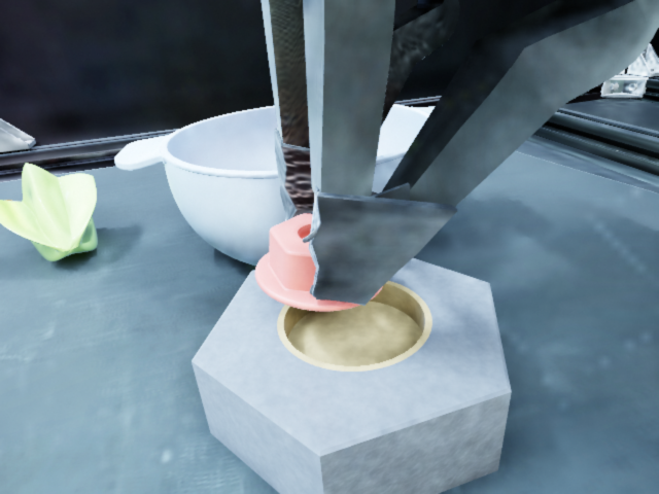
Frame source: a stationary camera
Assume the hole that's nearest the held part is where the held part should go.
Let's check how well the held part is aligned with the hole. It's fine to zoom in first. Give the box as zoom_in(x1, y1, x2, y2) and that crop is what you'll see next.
zoom_in(70, 80, 470, 480)
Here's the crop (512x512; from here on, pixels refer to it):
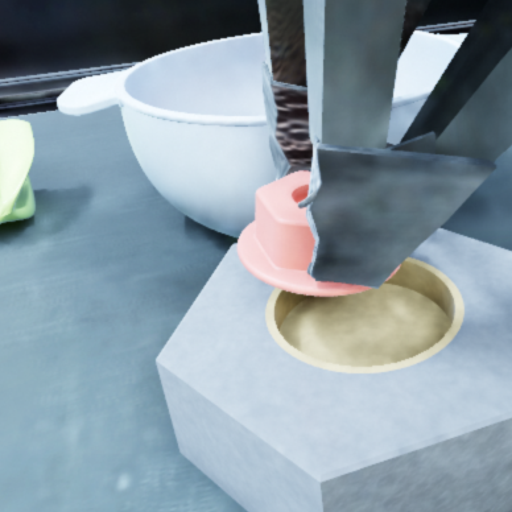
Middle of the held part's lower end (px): (320, 250)
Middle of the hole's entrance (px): (363, 303)
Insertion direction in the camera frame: [0.06, 0.88, 0.47]
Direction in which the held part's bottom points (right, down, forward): [-0.06, 0.89, 0.45]
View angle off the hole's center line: 53.2 degrees
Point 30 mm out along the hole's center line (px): (357, 174)
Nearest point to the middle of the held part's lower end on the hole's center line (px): (361, 260)
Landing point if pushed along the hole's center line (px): (323, 292)

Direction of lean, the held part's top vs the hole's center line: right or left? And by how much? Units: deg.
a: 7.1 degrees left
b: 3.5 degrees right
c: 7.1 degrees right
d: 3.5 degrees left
c

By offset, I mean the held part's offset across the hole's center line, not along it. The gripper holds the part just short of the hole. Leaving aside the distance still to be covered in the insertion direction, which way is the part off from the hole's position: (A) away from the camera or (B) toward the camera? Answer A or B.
A

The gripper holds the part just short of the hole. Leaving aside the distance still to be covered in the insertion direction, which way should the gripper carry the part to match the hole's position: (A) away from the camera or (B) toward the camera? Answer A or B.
B

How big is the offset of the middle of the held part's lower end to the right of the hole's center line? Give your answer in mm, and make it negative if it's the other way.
-8.4

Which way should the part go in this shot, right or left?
It should go right.
